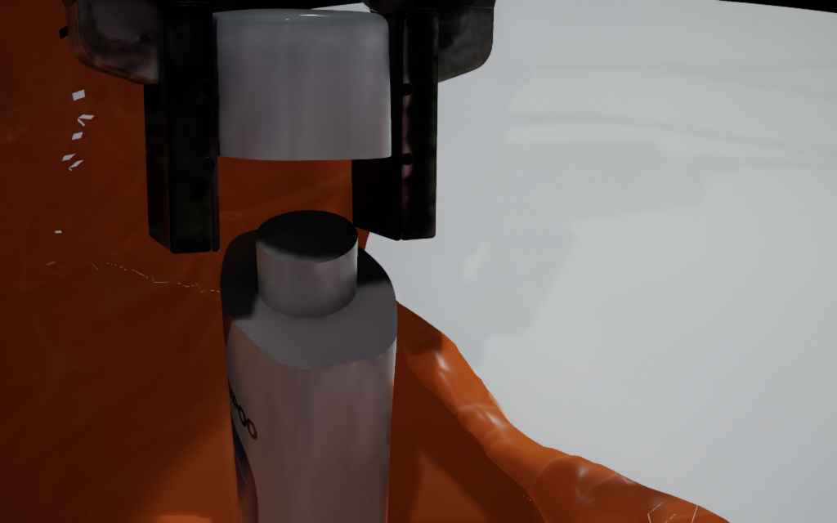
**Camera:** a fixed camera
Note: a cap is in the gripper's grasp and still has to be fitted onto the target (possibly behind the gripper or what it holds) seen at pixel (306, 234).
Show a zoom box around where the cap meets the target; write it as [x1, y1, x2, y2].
[120, 0, 490, 370]
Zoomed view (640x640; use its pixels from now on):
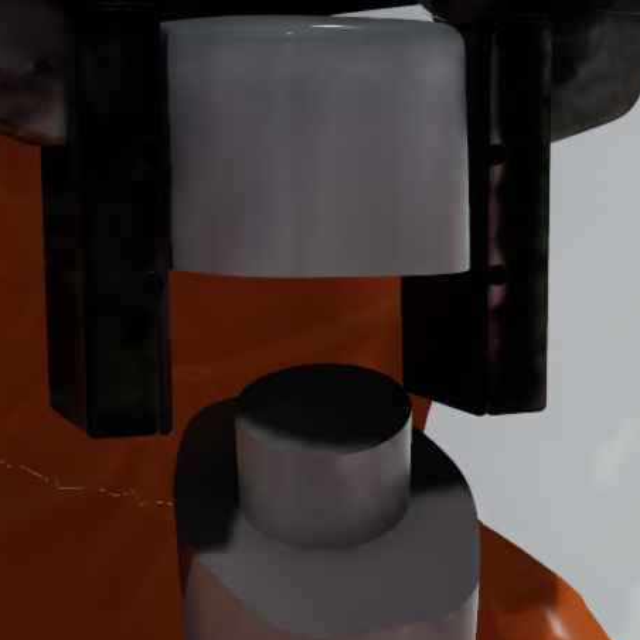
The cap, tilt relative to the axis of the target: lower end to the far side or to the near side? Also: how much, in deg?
Near side, 24°
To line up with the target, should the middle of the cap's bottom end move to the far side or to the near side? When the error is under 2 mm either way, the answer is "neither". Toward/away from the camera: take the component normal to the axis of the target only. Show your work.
Lower end at (294, 263), target at (323, 405)
Gap along the axis ≈ 18.1 mm
Pushed straight on, it lands at (297, 422)
Its miss has a component of 16.7 px to the near side
Scale that way ≈ 5.28 px/mm
Offset = 16.7 / 5.28 = 3.2 mm
Final answer: Far side
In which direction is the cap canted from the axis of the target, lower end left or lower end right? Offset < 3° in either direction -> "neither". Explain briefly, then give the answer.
Lower end at (294, 263)
20 mm back along its center line: (289, 48)
If it were straight, that would be at (290, 62)
The difference has a component of 1.3 px left
At about 11.09 px/mm, that's 1.3 / 11.09 = 0.1 mm
Its upper end leans asin(0.1 / 20) = 0° that way
Final answer: neither
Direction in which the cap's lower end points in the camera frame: [0.00, 0.99, 0.16]
